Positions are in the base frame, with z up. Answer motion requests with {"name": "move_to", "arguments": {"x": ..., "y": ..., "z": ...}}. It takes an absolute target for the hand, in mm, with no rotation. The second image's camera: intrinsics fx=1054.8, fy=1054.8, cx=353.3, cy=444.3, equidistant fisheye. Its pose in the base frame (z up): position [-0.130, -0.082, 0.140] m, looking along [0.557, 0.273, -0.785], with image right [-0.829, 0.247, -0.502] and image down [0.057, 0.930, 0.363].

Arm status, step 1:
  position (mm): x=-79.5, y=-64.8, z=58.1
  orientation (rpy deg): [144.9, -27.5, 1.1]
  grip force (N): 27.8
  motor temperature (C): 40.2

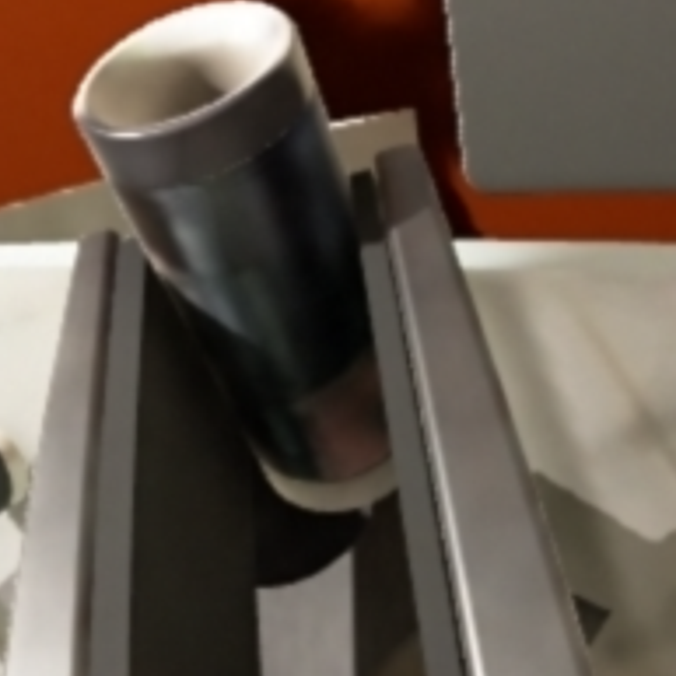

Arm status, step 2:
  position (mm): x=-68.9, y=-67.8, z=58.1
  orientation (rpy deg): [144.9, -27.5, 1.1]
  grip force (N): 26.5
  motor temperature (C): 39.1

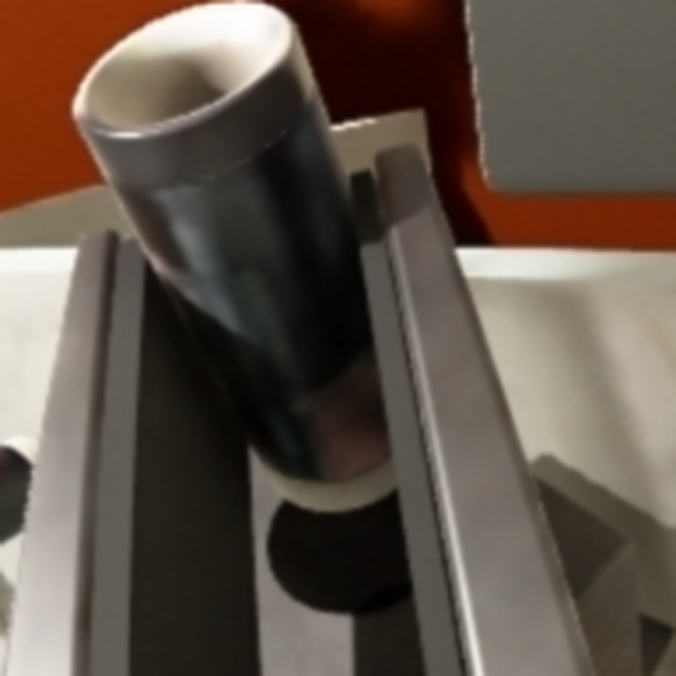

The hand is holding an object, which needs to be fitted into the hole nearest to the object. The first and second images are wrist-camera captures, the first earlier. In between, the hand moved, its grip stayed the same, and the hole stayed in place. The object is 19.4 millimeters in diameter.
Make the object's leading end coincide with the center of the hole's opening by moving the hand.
{"name": "move_to", "arguments": {"x": -67.6, "y": -57.0, "z": 58.3}}

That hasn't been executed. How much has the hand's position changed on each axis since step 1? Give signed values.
x=10.6, y=-3.0, z=0.0

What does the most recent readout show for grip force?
26.5 N

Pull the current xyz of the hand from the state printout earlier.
x=-68.9, y=-67.8, z=58.1
